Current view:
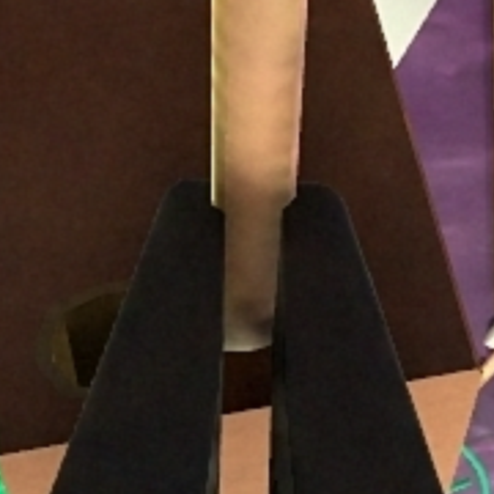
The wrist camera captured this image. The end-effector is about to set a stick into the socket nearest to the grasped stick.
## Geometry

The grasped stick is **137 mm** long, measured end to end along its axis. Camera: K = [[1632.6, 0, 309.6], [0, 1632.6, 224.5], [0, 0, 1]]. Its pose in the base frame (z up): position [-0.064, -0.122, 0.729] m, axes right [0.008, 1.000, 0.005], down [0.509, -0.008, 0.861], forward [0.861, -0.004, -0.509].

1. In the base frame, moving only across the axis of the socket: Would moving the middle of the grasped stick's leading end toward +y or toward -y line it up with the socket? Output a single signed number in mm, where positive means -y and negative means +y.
8.6
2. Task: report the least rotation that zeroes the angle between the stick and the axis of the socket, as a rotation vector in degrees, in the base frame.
[0, -1, 1]
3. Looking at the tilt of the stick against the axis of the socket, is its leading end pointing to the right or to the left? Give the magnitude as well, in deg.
1 degree left
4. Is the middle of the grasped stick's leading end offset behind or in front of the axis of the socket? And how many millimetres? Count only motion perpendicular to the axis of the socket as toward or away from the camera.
2.1 mm in front
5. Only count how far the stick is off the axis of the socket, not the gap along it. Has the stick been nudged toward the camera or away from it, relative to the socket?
Toward it
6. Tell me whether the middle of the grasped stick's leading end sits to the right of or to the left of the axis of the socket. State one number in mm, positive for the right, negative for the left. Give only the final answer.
8.4
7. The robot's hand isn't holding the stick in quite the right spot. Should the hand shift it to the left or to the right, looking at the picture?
It should shift it to the left.
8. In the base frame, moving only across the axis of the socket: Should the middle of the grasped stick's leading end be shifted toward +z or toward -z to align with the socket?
-z
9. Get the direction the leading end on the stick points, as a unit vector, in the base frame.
[1.00, -0.05, -0.01]
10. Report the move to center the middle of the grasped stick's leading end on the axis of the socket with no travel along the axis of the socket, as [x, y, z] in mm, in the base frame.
[-0.3, -8.6, -1.2]
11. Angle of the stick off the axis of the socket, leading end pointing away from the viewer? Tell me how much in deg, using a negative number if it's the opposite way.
1
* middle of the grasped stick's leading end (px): (249, 332)
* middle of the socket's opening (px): (123, 339)
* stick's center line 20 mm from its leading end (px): (254, 171)
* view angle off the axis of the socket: 27 degrees
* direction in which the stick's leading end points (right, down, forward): [-0.05, 0.50, 0.87]
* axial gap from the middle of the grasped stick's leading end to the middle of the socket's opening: 3.7 mm
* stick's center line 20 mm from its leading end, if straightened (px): (249, 168)
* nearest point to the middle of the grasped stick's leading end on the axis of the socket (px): (119, 314)
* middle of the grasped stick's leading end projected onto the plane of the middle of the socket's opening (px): (249, 356)
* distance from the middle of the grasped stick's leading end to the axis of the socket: 8.7 mm
